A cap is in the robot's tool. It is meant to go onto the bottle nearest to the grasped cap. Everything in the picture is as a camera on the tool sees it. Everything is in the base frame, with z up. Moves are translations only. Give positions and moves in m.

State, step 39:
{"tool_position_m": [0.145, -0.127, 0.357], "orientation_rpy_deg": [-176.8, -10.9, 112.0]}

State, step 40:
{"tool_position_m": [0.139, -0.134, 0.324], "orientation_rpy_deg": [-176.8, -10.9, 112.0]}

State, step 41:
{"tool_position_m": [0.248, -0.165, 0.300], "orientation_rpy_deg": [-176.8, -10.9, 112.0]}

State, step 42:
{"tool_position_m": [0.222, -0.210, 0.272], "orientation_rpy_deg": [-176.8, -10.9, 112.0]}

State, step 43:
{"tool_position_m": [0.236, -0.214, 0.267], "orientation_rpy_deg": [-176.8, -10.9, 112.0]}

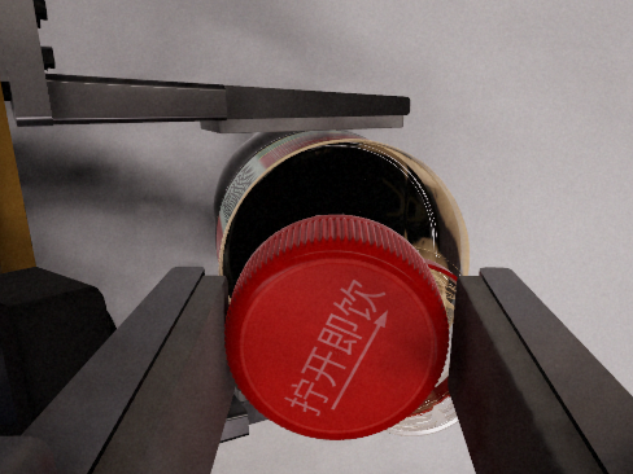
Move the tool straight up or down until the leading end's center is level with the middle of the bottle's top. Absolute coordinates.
[0.236, -0.214, 0.264]
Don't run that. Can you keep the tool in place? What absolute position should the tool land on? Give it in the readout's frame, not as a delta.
[0.236, -0.214, 0.267]
